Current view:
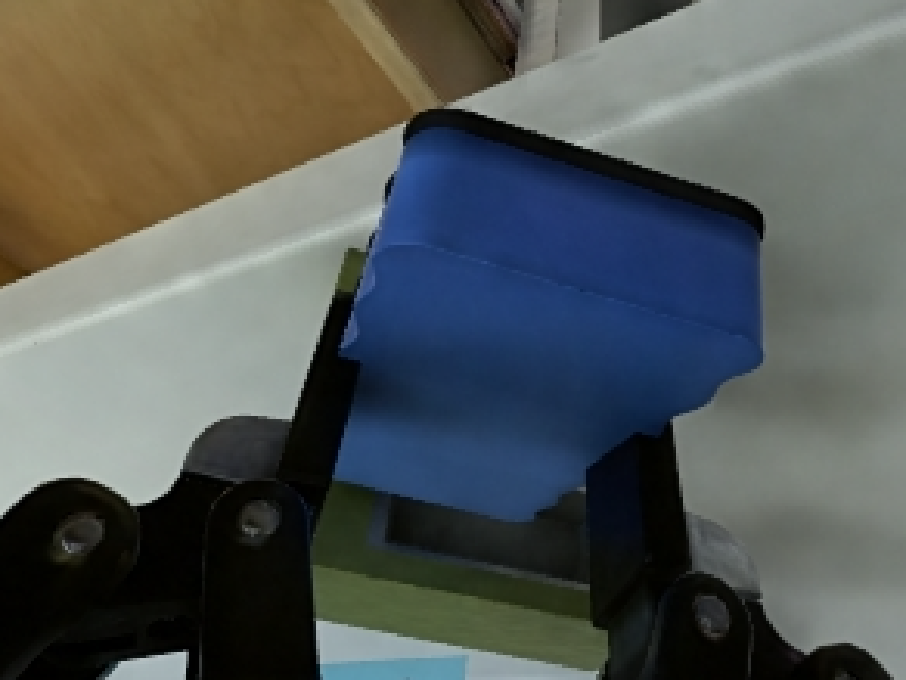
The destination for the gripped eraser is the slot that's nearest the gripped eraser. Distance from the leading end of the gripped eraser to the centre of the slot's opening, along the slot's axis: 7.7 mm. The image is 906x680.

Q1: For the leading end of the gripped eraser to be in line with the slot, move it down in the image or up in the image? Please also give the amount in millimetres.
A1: 9.7 mm down

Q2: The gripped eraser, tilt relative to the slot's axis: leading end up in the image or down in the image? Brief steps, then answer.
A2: Leading end at (426, 453)
50 mm back along its center line: (482, 377)
If it were straight, that would be at (484, 338)
The difference has a component of 37.8 px down in the image
At about 4.67 px/mm, that's 37.8 / 4.67 = 8.1 mm
Its back end leans asin(8.1 / 50) = 9° that way, so its leading end points up in the image
Answer: up

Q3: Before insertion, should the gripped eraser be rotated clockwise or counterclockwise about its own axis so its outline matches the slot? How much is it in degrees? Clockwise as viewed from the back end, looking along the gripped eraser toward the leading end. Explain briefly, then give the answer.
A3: Across its leading end, its midline runs from (328, 428) to (520, 477)
Matched to the slot, that would run from (327, 430) to (520, 475)
So it's rolled about 1° clockwise
Answer: 1° counterclockwise

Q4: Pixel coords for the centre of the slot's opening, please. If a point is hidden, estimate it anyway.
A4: (500, 517)

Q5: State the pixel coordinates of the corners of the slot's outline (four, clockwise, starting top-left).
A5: (399, 450), (606, 496), (605, 588), (381, 541)

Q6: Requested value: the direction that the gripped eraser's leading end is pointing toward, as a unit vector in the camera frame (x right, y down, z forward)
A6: [-0.29, 0.52, 0.81]

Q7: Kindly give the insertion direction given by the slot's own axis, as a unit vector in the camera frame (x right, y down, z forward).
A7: [-0.29, 0.65, 0.71]

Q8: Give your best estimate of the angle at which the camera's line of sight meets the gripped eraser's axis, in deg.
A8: 19

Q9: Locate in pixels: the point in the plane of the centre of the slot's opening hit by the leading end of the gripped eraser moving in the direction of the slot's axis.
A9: (419, 467)
